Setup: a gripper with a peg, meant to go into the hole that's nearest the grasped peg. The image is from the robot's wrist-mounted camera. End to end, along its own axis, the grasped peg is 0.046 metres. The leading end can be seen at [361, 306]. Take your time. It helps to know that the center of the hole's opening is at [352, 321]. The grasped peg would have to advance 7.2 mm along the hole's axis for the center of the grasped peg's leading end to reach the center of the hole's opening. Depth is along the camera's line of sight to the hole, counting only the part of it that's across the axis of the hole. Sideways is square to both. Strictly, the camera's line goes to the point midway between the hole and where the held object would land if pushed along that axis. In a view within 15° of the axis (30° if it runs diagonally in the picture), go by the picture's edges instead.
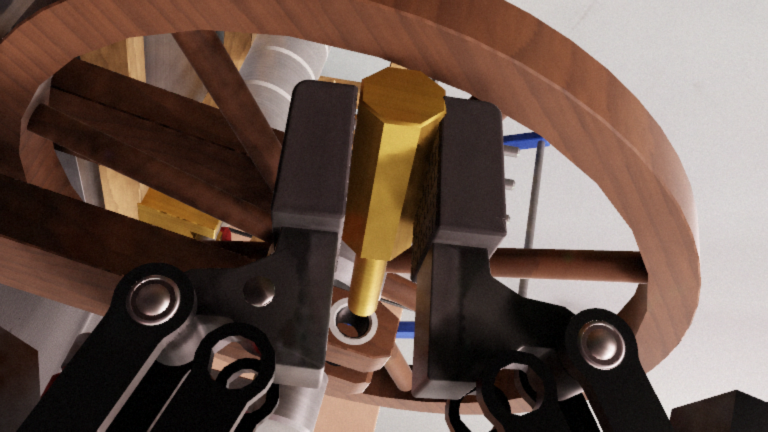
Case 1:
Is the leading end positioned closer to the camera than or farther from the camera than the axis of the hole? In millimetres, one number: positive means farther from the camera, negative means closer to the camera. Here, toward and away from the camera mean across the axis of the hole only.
-0.3
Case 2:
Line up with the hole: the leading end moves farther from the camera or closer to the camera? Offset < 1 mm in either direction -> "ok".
ok
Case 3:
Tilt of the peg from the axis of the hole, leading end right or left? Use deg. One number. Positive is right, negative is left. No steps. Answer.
8
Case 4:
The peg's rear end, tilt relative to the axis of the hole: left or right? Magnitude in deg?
Left, 8°
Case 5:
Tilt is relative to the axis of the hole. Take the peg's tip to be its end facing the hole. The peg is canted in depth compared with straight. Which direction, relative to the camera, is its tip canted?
Toward the camera
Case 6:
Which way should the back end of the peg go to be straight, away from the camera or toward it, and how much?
Toward the camera, 5 degrees.
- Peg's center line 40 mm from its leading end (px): [396, 132]
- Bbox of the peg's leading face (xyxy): [347, 293, 376, 319]
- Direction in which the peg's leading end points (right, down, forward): [-0.13, 0.64, 0.76]
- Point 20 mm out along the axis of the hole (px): [377, 269]
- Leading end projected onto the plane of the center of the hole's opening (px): [353, 323]
